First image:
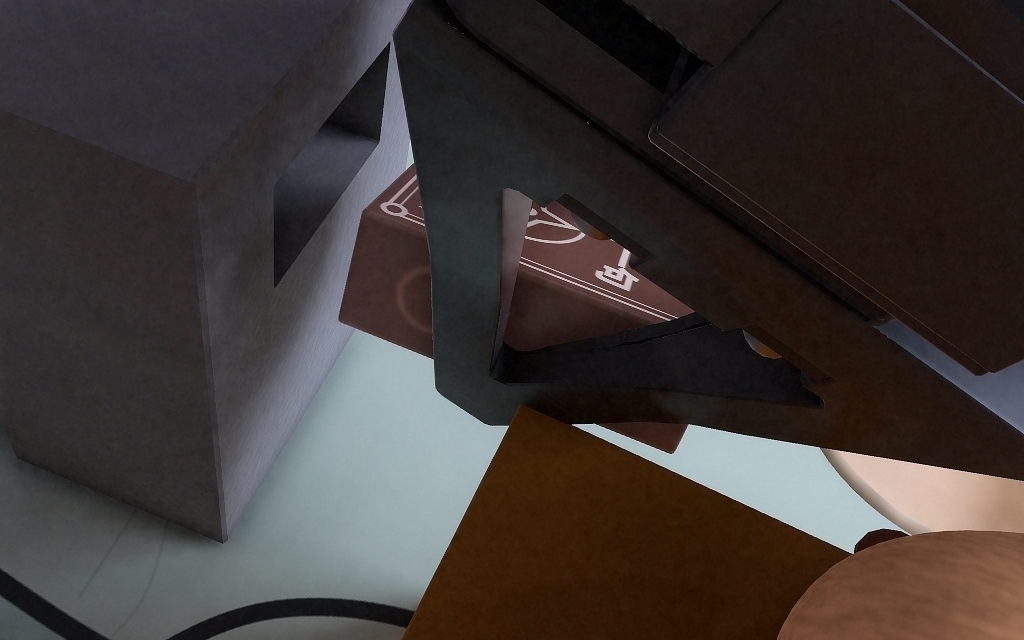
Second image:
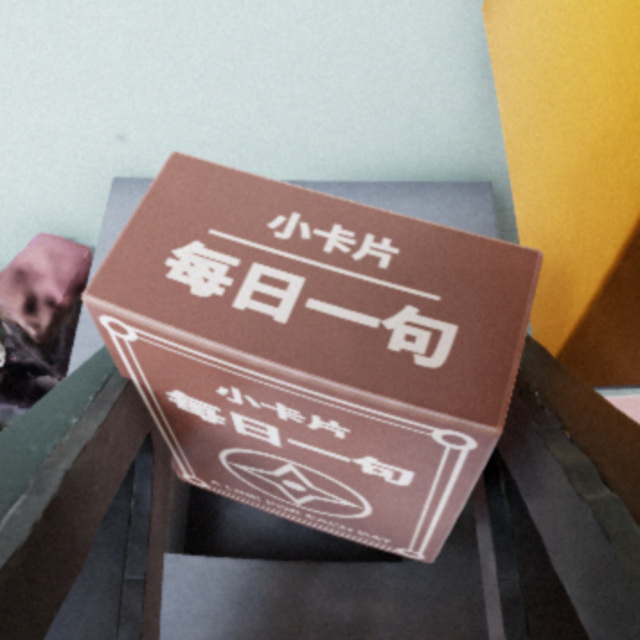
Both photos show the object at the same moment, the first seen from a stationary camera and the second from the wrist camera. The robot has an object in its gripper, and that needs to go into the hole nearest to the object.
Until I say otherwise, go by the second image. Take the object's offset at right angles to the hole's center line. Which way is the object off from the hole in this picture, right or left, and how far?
Right, 7 mm

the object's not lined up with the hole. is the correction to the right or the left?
to the left

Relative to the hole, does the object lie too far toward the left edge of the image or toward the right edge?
It lies too far toward the right edge.

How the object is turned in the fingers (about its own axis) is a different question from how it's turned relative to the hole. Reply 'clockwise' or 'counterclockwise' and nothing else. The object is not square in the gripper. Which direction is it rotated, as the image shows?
clockwise

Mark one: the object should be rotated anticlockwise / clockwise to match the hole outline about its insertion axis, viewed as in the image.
anticlockwise
